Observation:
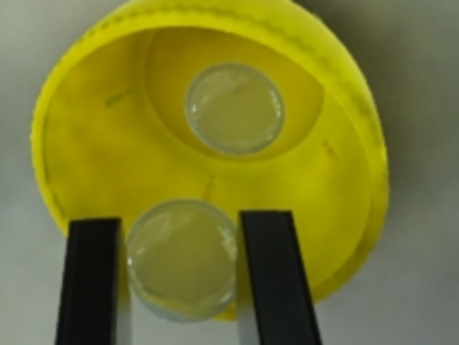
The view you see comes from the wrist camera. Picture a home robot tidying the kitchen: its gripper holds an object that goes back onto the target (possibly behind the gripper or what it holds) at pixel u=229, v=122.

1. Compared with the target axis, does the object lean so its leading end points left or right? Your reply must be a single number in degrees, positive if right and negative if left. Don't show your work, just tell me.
-12
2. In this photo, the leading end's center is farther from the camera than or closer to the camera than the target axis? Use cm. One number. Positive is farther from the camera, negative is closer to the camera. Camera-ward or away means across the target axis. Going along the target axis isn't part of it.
0.36
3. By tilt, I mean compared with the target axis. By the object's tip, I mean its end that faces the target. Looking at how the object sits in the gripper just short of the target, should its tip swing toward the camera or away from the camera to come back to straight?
Its tip should swing 9° toward the camera.
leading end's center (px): (185, 250)
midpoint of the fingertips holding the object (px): (184, 259)
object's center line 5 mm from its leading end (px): (186, 271)
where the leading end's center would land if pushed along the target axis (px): (222, 136)
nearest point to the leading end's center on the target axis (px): (194, 234)
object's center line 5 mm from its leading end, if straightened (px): (177, 273)
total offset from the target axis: 0.37 cm
